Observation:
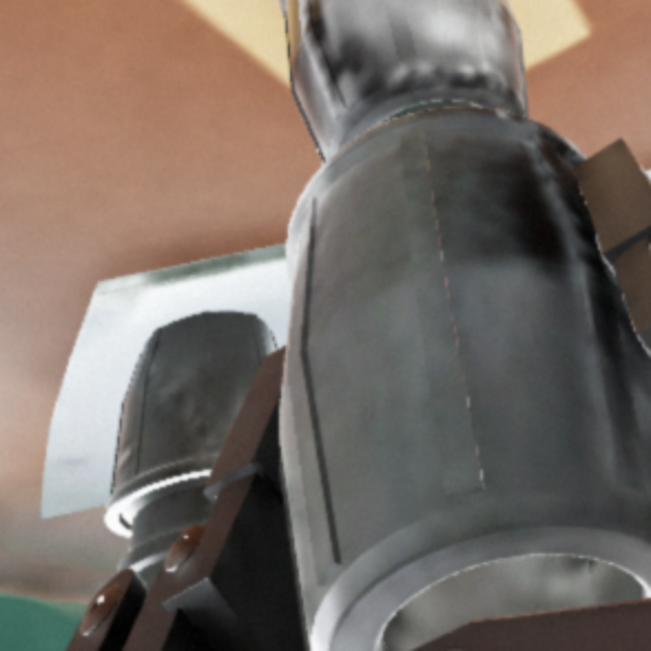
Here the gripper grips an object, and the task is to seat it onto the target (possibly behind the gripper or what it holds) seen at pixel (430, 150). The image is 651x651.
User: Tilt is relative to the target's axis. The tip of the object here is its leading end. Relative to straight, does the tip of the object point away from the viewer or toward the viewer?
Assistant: away
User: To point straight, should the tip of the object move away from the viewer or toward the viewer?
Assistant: toward
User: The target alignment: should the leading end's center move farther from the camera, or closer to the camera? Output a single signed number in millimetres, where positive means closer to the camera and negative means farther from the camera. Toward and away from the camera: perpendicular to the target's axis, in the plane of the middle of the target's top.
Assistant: -4.2
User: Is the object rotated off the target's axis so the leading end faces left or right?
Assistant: right
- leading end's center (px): (451, 244)
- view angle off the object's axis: 43.4°
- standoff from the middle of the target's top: 19.6 mm
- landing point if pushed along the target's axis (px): (424, 136)
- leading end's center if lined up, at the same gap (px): (458, 258)
